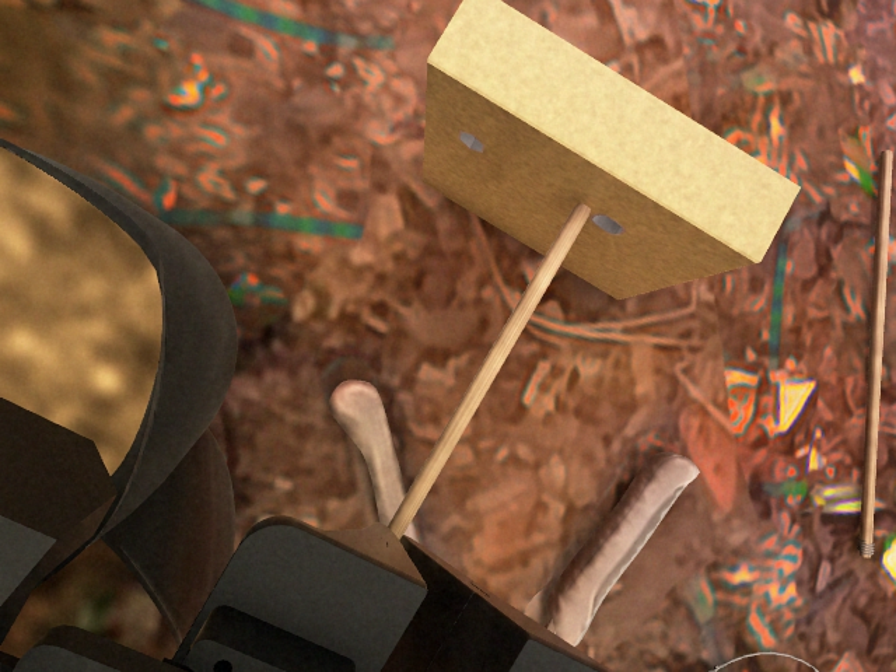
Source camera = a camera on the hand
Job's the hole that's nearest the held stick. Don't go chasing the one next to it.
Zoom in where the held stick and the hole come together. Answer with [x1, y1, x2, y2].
[510, 140, 650, 280]
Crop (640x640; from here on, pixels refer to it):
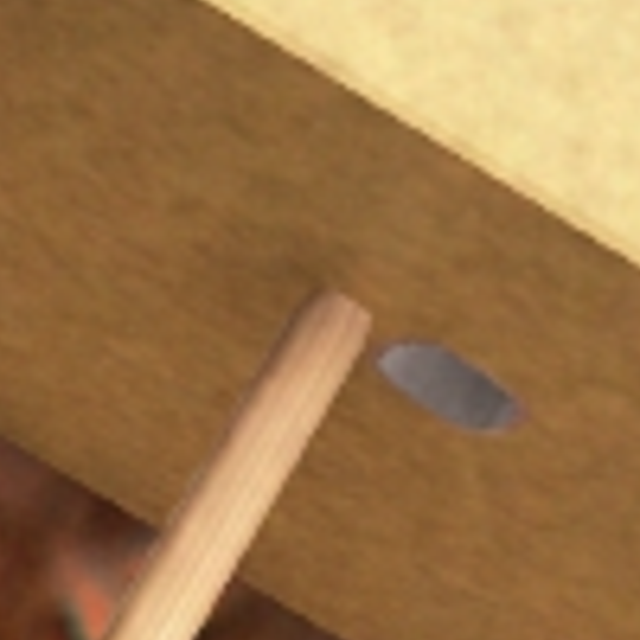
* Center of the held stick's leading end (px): (340, 306)
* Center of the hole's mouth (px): (448, 387)
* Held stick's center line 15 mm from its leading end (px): (226, 500)
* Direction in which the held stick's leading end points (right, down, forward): [0.50, -0.86, 0.01]
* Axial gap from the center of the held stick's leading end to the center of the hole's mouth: 0.9 mm
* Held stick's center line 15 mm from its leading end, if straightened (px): (230, 498)
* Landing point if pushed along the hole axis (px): (346, 294)
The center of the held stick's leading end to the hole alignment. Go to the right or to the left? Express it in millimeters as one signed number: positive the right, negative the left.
8.9
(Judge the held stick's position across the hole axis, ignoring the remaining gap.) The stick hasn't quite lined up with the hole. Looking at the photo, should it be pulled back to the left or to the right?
It should be pulled back to the right.
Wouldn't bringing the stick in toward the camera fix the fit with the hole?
No
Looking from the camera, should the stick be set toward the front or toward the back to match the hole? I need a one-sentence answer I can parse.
It should be set toward the back.
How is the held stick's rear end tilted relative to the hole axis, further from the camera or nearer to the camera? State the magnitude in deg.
Further, 3.2°
